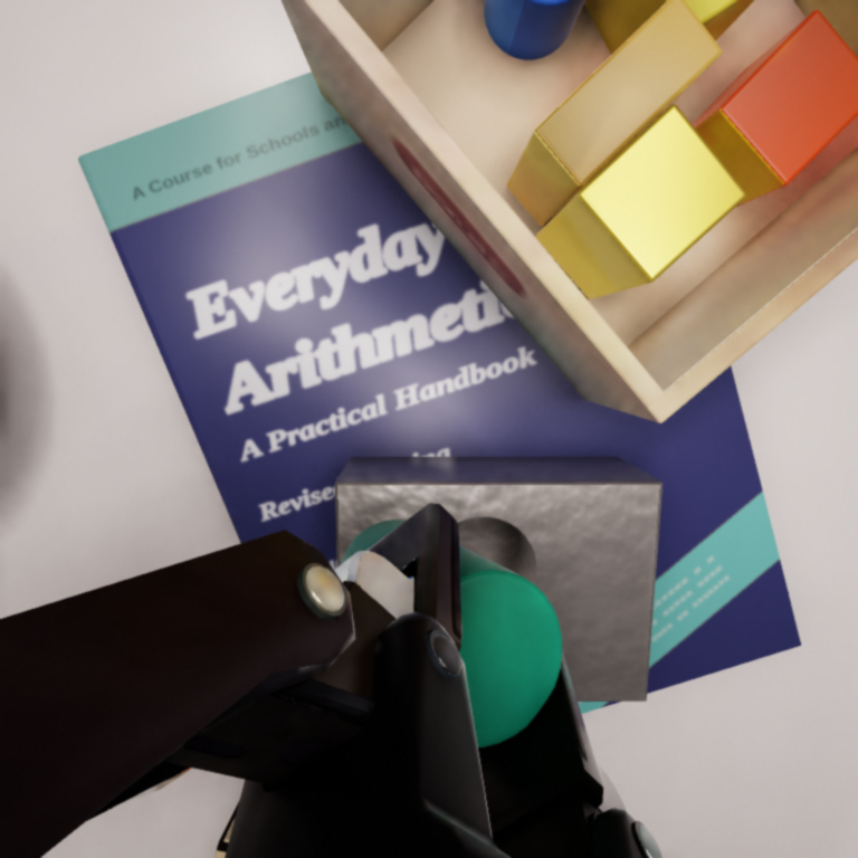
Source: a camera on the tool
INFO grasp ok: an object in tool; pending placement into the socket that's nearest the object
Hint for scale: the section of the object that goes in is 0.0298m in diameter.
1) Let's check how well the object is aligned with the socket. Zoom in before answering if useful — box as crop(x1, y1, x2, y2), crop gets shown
crop(190, 290, 690, 790)
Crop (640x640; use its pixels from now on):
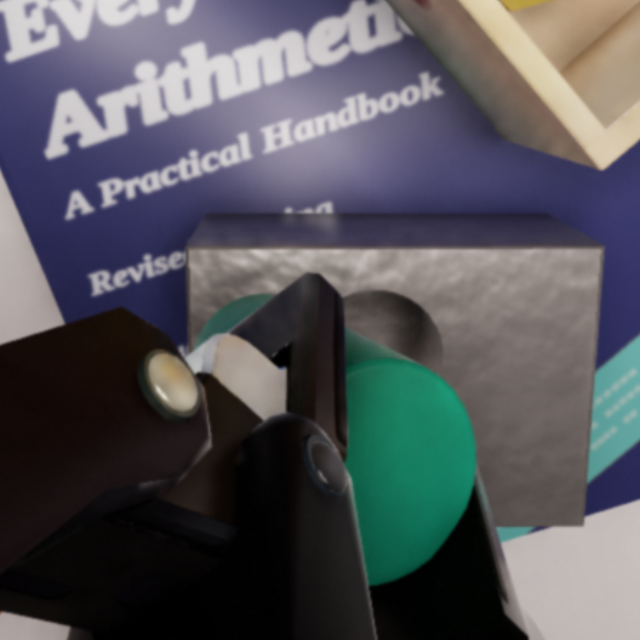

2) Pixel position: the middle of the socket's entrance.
(373, 357)

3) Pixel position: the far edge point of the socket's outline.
(377, 423)

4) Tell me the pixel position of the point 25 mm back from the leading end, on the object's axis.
(296, 396)

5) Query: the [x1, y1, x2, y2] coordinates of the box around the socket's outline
[303, 290, 443, 422]

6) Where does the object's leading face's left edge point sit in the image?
(190, 374)

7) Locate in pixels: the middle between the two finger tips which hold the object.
(344, 389)

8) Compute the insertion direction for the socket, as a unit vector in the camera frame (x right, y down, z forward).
[-0.02, -0.16, 0.99]

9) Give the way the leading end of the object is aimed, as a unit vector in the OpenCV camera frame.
[-0.34, 0.01, 0.94]

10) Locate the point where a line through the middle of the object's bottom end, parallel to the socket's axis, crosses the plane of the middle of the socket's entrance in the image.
(260, 348)

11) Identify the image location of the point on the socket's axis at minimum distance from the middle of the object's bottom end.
(377, 371)

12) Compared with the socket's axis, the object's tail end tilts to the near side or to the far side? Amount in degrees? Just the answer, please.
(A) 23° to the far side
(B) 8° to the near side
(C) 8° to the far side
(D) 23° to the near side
B

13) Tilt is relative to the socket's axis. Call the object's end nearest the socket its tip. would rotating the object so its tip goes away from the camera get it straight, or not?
no

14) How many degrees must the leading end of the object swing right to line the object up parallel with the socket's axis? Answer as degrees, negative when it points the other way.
19

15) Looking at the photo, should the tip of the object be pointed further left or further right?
It should be pointed further right.

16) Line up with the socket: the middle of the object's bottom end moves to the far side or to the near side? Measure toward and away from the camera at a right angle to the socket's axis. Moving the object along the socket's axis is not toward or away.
far side

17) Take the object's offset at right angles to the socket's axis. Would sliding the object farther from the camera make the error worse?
No

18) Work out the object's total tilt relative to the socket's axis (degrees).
21
